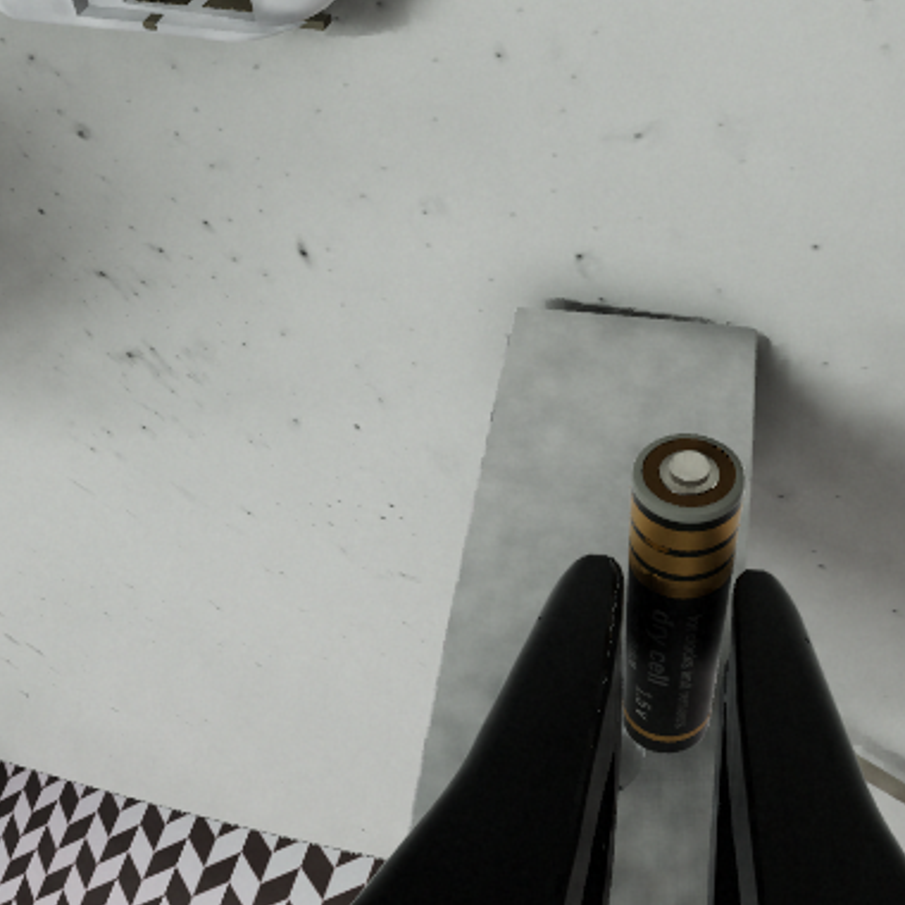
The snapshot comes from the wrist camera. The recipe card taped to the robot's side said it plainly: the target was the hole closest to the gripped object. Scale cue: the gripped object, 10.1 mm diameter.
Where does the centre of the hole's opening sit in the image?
(593, 750)
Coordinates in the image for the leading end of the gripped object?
(665, 721)
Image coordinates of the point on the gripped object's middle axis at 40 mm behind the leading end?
(687, 491)
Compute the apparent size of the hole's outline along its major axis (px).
102 px
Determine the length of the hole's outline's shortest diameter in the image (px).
93 px
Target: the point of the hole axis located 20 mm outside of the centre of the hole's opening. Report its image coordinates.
(593, 680)
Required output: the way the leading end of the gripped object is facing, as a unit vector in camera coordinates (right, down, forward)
[-0.02, 0.70, 0.71]
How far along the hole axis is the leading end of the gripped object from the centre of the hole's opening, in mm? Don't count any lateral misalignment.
5.5 mm
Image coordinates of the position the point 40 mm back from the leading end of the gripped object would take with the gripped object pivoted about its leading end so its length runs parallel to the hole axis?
(689, 540)
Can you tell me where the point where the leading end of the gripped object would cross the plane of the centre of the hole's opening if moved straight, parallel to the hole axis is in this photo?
(663, 738)
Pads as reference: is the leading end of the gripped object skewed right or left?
left
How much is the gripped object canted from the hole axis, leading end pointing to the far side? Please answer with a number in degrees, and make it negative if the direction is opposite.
-7.7
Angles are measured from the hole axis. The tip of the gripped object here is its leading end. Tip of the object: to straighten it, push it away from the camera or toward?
Away
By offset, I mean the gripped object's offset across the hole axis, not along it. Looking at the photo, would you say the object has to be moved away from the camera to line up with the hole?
No
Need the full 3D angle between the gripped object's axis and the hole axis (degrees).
7.7°
